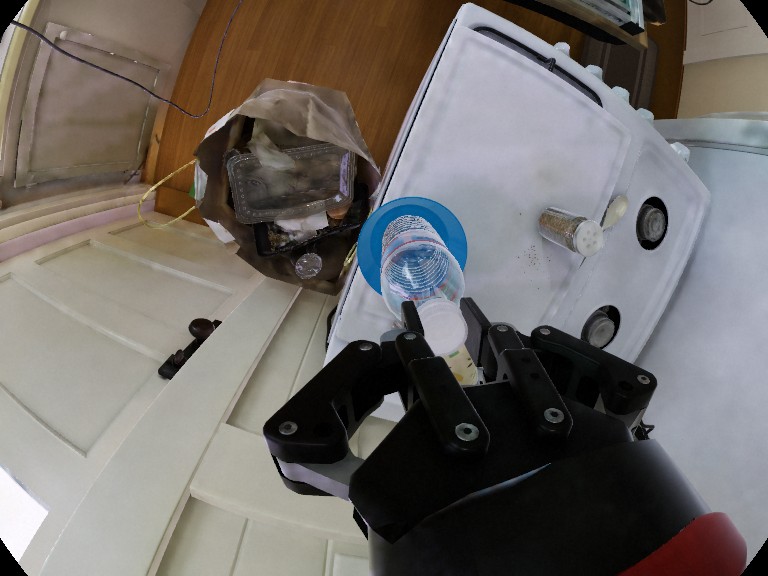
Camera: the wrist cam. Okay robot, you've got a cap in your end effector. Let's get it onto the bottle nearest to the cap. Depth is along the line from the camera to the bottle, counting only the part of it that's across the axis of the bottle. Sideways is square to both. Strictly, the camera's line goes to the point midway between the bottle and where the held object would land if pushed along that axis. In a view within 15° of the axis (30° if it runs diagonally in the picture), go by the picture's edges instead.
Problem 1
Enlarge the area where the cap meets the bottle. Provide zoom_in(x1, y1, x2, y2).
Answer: zoom_in(390, 260, 490, 360)
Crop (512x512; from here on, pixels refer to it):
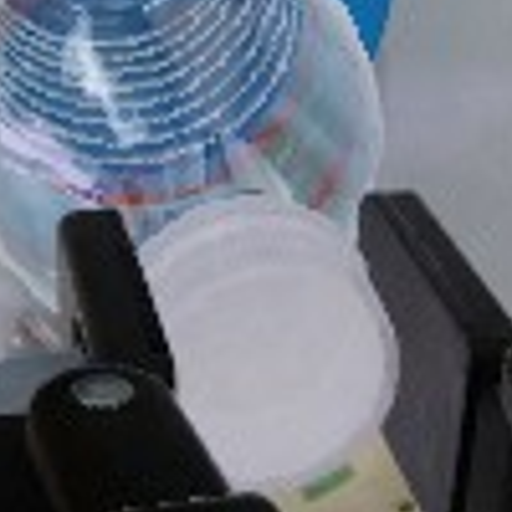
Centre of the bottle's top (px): (215, 278)
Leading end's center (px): (242, 318)
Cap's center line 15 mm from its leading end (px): (271, 388)
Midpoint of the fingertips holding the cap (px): (237, 282)
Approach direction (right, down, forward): [-0.01, -0.37, 0.93]
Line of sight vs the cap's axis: 29°
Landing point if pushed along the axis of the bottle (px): (214, 237)
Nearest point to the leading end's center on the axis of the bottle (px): (243, 362)
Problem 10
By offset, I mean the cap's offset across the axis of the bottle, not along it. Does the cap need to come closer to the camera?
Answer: No.
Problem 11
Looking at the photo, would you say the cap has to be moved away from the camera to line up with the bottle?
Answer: Yes
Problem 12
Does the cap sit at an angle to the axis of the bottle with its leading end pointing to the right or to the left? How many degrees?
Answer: Left, 2°
